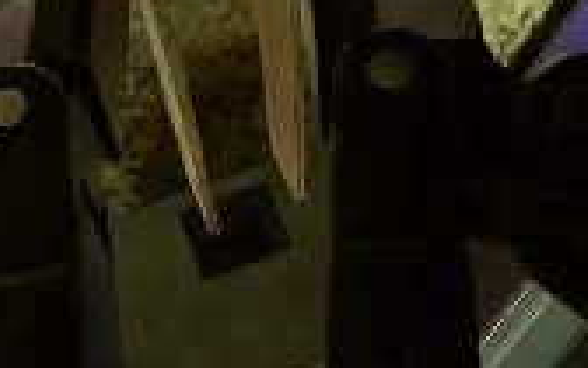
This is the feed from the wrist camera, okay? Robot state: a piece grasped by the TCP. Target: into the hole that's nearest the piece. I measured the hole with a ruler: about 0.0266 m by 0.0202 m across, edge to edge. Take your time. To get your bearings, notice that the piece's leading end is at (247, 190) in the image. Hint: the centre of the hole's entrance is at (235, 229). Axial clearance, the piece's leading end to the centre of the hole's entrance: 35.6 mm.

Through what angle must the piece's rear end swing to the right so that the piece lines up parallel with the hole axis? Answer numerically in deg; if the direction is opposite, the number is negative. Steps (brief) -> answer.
Leading end at (247, 190)
50 mm back along its center line: (234, 107)
If it were straight, that would be at (255, 112)
The difference has a component of 21.3 px to the left
At about 4.89 px/mm, that's 21.3 / 4.89 = 4.4 mm
Its rear end leans asin(4.4 / 50) = 5° that way, so its leading end points to the right
So: 5
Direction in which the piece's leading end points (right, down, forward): [0.04, 0.52, 0.85]
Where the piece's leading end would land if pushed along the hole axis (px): (242, 231)
